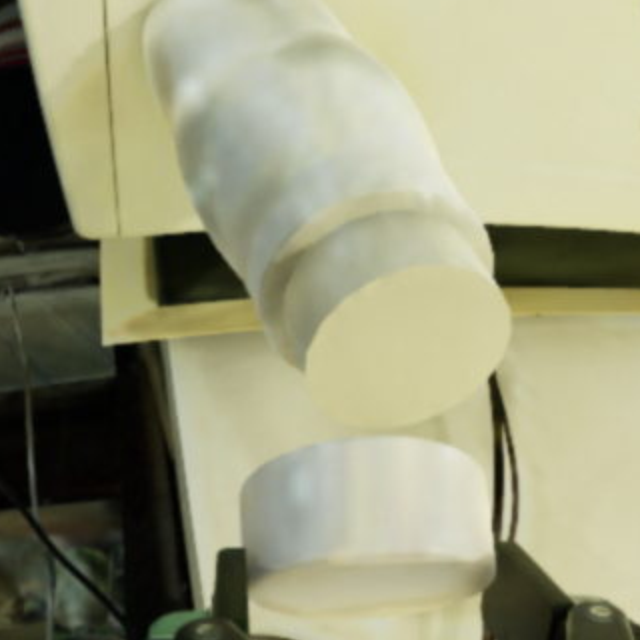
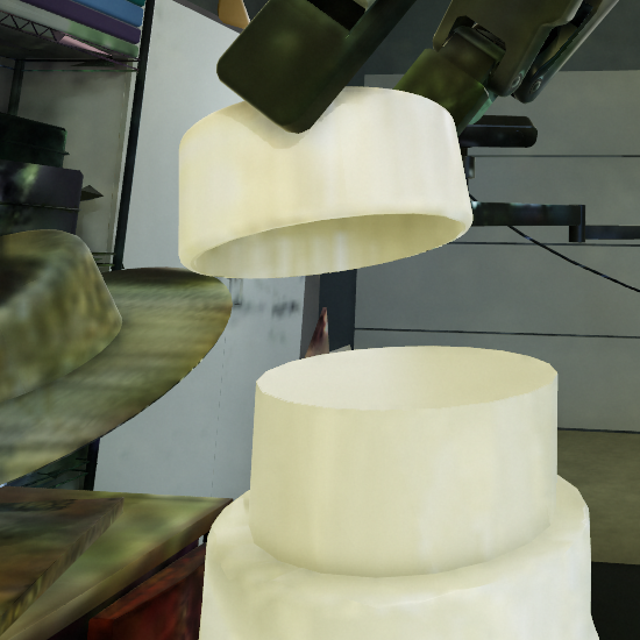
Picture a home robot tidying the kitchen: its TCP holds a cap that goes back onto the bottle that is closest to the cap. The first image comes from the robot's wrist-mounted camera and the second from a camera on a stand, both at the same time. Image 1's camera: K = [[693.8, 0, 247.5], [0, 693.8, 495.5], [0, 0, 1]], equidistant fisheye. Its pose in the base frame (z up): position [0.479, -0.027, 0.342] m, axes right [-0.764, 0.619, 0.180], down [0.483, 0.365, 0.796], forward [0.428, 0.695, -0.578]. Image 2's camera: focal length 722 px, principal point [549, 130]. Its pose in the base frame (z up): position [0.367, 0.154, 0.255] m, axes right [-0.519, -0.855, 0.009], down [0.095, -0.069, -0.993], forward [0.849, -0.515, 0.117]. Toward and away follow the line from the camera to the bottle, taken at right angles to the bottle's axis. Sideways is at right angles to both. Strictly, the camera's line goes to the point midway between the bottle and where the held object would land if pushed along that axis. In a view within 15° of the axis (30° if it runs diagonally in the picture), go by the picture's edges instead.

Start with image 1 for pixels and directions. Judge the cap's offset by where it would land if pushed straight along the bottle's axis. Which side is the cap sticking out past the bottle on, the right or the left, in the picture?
left
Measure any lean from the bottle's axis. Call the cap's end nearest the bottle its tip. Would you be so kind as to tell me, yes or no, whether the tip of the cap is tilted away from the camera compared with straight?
No
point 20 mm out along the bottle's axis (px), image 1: [440, 412]
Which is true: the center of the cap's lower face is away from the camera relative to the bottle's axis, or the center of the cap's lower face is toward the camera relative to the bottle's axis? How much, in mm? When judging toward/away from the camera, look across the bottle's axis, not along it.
15.2 mm away
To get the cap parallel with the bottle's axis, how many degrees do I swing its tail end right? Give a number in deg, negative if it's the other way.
14
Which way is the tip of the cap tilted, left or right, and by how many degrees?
Right, 14 degrees
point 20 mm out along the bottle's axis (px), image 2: [415, 265]
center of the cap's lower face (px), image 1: [362, 490]
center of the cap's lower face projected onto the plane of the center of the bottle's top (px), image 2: [331, 351]
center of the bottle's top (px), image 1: [412, 354]
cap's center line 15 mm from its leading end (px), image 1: [367, 546]
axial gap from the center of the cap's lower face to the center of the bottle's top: 22.0 mm
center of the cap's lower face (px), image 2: [336, 249]
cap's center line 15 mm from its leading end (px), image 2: [329, 184]
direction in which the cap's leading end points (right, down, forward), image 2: [0.19, 0.93, -0.30]
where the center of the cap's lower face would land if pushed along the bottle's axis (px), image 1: [340, 425]
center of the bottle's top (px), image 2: [412, 371]
